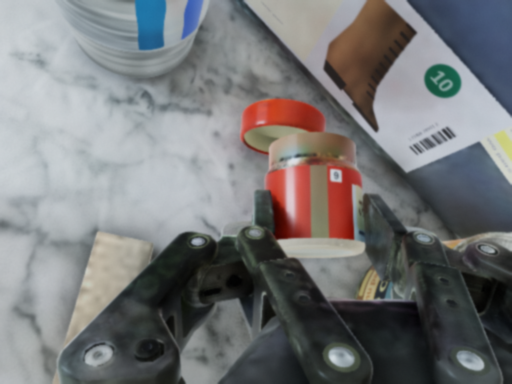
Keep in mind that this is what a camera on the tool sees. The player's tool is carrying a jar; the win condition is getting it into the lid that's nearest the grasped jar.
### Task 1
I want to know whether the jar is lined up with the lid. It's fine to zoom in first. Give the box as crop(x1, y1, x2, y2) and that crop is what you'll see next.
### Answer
crop(212, 0, 512, 300)
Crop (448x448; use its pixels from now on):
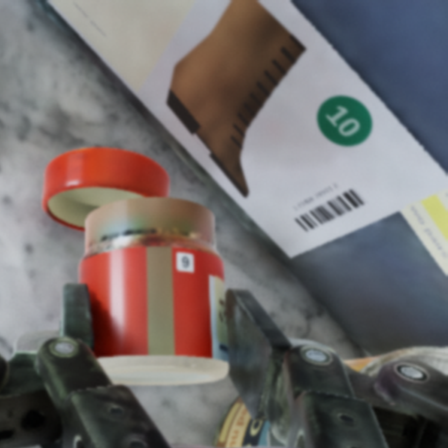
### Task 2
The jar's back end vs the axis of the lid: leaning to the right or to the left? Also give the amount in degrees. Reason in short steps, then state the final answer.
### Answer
Leading end at (148, 222)
30 mm back along its center line: (150, 315)
If it were straight, that would be at (143, 314)
The difference has a component of 7.4 px to the right
At about 3.33 px/mm, that's 7.4 / 3.33 = 2.2 mm
Its back end leans asin(2.2 / 30) = 4° that way, so its leading end points to the left
So: Right, 4°
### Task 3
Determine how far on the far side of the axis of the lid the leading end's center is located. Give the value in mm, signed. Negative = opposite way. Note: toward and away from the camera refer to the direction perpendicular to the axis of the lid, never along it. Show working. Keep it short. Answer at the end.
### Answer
Leading end at (148, 222), lid at (103, 212)
Gap along the axis ≈ 8.3 mm
Pushed straight in, it lands at (150, 198)
Its miss has a component of 16.9 px nearer to the camera
Scale that way ≈ 1.2 px/mm
Offset = 16.9 / 1.2 = 14.1 mm
So: -14.1
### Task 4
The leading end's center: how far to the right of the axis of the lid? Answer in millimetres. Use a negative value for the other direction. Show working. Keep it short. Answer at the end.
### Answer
Leading end at (148, 222), lid at (103, 212)
Gap along the axis ≈ 8.3 mm
Pushed straight in, it lands at (150, 198)
Its miss has a component of 45.2 px to the right
Scale that way ≈ 3.01 px/mm
Offset = 45.2 / 3.01 = 15.0 mm
So: +15.0
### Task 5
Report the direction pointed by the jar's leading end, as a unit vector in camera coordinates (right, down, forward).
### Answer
[0.02, -0.97, 0.25]
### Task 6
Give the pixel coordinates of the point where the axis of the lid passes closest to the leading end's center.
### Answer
(102, 235)
